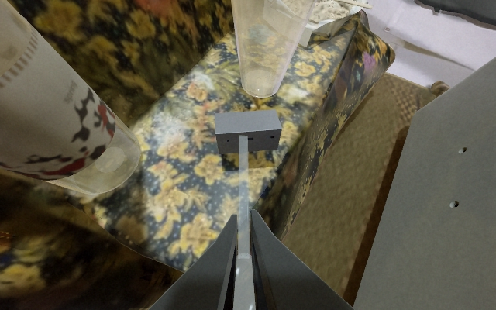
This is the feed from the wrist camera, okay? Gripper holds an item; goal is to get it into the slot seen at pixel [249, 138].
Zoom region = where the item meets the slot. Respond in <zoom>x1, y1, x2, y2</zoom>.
<zoom>180, 90, 280, 190</zoom>
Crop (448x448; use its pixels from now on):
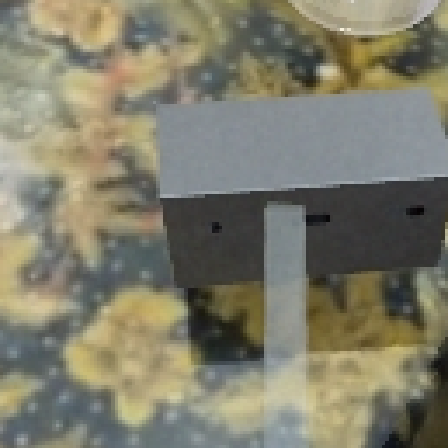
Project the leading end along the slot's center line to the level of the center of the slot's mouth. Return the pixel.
(283, 194)
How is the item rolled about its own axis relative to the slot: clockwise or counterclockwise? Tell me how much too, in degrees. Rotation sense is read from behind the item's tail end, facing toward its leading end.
Can't tell exactly from this view: somewhere between 20° clockwise and 12° counterclockwise. A closer look or another angle would help.
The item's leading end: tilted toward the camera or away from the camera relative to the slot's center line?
Toward
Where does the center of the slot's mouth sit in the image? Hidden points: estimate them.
(310, 219)
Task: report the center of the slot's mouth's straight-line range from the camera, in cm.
15.3 cm
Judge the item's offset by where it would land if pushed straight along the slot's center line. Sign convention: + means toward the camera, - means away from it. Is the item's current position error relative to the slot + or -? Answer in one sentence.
The error is +.
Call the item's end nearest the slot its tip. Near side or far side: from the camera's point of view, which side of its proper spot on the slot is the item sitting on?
Near side
